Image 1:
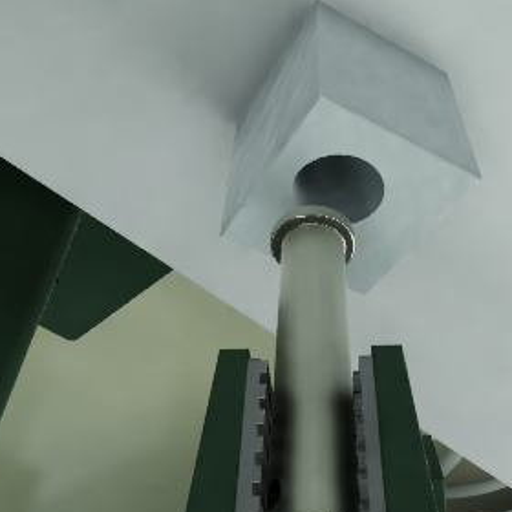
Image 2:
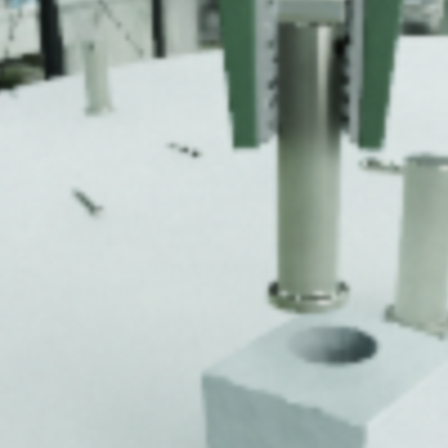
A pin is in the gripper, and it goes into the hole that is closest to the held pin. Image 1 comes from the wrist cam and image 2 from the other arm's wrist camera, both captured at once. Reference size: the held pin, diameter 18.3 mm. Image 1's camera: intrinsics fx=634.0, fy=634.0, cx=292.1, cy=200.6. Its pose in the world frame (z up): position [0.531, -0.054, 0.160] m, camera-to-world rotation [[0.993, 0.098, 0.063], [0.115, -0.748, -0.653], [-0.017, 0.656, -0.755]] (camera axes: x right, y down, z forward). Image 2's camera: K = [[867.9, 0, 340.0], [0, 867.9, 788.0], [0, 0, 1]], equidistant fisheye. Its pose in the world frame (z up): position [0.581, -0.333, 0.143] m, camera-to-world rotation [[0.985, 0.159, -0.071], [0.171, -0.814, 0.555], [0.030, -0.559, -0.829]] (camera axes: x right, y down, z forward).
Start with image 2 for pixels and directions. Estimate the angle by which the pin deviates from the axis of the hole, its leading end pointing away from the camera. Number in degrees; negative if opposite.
-3
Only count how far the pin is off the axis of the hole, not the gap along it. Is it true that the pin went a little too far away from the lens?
No
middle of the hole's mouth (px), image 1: [337, 191]
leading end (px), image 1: [312, 237]
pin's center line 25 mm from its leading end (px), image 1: [313, 324]
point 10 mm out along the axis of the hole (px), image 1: [339, 221]
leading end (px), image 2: [307, 300]
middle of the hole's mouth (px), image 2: [332, 344]
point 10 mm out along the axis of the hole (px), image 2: [333, 307]
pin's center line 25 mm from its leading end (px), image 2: [308, 196]
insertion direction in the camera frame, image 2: [-0.03, 0.56, 0.83]
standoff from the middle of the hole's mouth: 12.5 mm
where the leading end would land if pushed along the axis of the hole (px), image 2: [307, 348]
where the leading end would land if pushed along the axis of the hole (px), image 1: [312, 199]
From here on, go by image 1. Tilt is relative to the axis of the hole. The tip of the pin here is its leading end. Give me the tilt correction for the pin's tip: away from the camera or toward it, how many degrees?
Toward the camera, 3°
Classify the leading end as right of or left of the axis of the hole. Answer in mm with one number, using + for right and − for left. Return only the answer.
-5.9
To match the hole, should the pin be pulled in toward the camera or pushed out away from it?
Pulled in
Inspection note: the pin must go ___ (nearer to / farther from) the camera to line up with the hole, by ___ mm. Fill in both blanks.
Nearer to, 2.1 mm
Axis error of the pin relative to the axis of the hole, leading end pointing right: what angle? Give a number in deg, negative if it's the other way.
0
